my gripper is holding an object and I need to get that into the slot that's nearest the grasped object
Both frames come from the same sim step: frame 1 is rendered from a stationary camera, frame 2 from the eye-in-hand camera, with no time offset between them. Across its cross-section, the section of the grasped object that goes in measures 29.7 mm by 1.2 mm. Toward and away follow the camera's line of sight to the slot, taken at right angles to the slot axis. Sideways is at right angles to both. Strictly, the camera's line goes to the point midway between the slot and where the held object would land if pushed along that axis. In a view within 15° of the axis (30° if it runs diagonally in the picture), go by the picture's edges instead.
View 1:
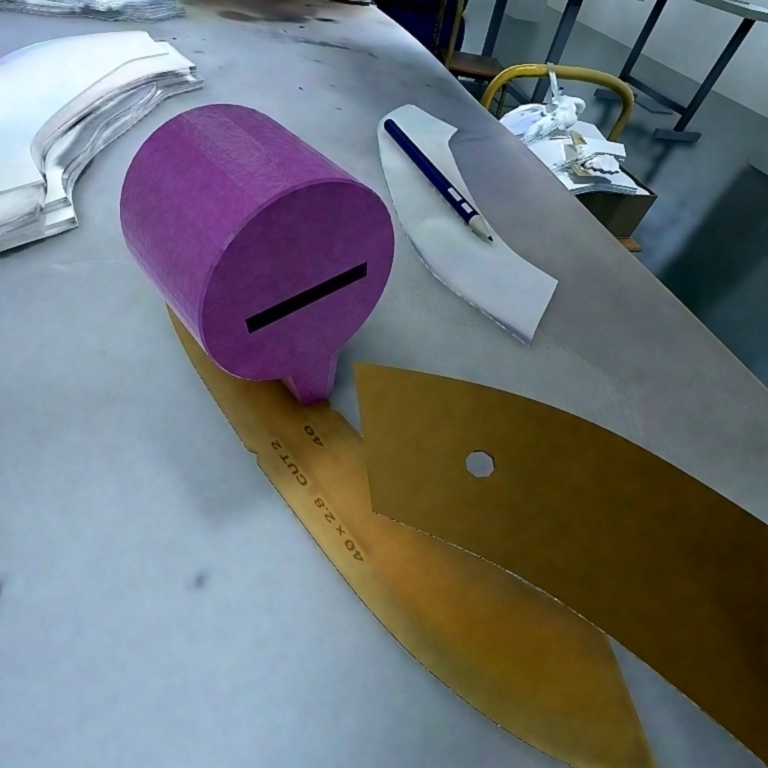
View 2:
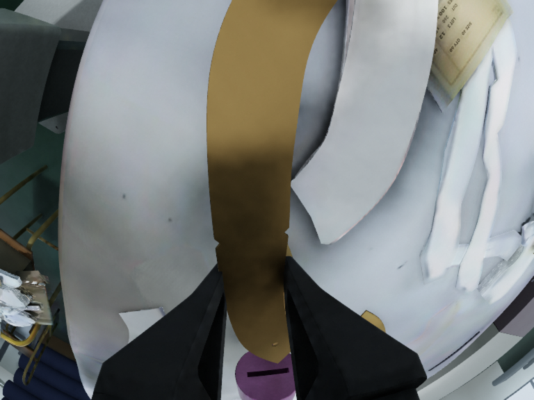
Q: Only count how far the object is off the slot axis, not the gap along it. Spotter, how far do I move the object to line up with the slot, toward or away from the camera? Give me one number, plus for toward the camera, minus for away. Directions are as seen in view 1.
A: -5 mm
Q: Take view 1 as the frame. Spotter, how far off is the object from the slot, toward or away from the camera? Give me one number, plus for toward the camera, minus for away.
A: +5 mm
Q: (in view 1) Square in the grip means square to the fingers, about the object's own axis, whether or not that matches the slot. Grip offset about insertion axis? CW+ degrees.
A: -16.5°
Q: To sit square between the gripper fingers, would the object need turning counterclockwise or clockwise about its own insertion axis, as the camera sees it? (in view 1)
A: Clockwise
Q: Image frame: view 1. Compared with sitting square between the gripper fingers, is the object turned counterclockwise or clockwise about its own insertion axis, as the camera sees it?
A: Counterclockwise
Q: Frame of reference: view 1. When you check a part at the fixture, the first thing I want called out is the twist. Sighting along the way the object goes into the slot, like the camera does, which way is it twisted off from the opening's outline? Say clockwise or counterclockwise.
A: counterclockwise
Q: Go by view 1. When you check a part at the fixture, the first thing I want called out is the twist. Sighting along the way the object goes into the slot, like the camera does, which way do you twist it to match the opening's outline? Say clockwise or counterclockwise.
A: clockwise
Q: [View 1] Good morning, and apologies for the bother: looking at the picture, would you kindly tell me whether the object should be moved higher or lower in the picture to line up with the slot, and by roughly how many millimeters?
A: Higher, by 4 mm
